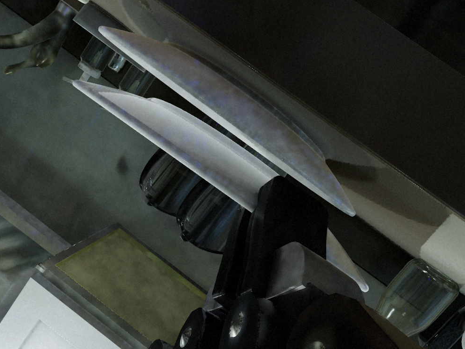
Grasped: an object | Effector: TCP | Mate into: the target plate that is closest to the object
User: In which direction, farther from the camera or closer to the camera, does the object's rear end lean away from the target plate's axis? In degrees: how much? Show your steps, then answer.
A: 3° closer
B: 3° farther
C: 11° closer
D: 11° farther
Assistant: If it were straight, the object would be seen about 94° from end-on
It's seen about 83° from end-on
Its rear end leans 94 - 83 = 11° closer to the camera, so its leading end points farther from the camera
So: C
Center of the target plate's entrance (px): (229, 129)
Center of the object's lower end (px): (233, 162)
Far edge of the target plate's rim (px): (231, 132)
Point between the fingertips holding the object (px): (282, 205)
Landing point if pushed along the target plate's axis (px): (248, 142)
